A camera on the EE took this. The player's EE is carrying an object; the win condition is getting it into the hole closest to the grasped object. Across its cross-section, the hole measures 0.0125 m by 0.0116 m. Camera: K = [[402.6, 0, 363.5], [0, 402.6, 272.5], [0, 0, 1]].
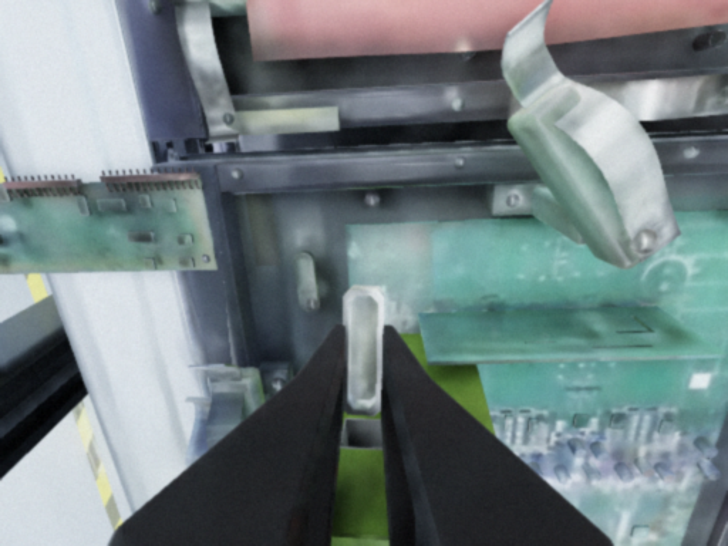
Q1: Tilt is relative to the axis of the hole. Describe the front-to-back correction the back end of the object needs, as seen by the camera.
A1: Leaning toward the camera
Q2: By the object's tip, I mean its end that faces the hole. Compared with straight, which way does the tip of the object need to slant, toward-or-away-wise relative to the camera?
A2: Away from the camera
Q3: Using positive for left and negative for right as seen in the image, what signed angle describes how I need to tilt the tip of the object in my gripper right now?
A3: -4°
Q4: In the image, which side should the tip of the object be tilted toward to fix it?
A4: Right
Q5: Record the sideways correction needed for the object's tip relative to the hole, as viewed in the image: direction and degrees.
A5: Right, 4°
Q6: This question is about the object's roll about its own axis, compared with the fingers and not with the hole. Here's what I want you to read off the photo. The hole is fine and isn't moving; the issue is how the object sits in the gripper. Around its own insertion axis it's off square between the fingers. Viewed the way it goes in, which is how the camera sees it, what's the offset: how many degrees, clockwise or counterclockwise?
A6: 5 degrees clockwise
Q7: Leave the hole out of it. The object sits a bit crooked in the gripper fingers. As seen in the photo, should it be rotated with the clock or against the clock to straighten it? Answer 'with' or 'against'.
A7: against
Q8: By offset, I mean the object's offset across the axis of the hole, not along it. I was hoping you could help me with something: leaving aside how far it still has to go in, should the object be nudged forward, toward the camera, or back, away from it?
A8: back
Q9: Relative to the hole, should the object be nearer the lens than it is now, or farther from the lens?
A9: Farther
